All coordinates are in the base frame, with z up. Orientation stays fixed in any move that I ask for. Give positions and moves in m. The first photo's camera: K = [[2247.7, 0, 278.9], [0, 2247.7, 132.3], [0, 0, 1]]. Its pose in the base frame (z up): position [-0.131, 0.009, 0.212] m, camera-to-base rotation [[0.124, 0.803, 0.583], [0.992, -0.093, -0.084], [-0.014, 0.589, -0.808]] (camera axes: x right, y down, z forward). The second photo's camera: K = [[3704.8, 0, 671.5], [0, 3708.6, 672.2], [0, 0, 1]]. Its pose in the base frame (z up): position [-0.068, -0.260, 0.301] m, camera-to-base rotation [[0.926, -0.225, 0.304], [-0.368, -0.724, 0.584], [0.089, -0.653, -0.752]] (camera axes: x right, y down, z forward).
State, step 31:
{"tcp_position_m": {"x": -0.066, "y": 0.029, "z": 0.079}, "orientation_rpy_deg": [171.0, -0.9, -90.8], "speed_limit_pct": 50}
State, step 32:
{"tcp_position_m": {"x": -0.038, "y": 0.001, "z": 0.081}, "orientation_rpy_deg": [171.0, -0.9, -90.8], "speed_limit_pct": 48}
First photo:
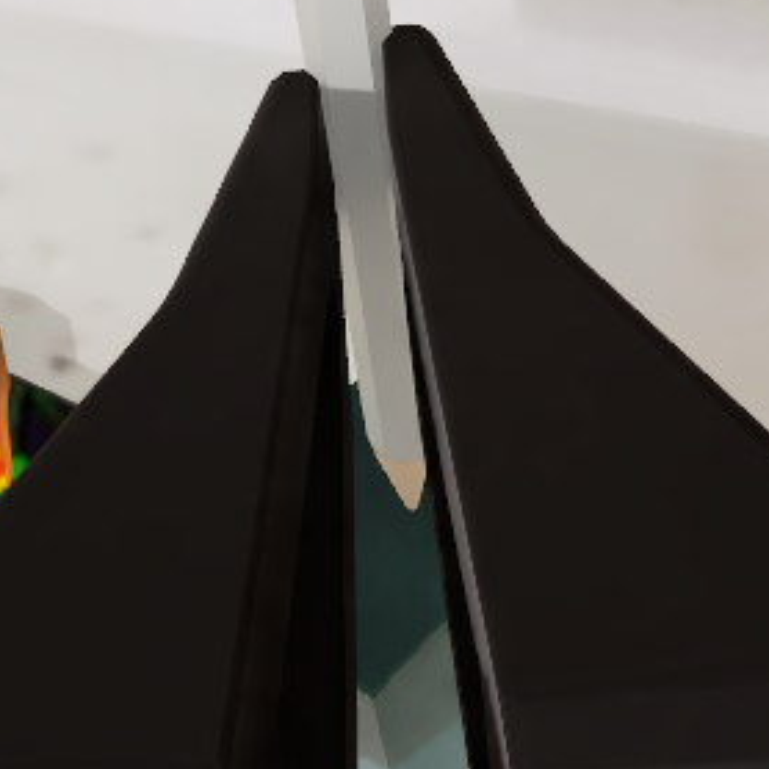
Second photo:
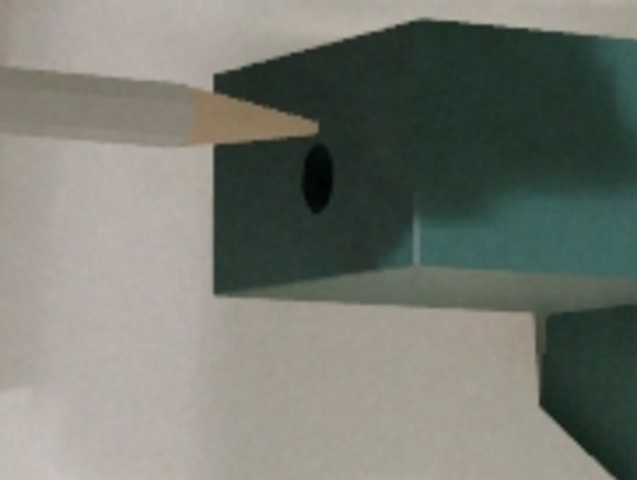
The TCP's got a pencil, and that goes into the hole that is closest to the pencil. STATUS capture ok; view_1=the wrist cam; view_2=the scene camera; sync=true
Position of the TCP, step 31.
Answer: {"x": -0.066, "y": 0.029, "z": 0.079}
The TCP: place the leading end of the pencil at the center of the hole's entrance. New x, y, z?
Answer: {"x": -0.038, "y": 0.001, "z": 0.074}
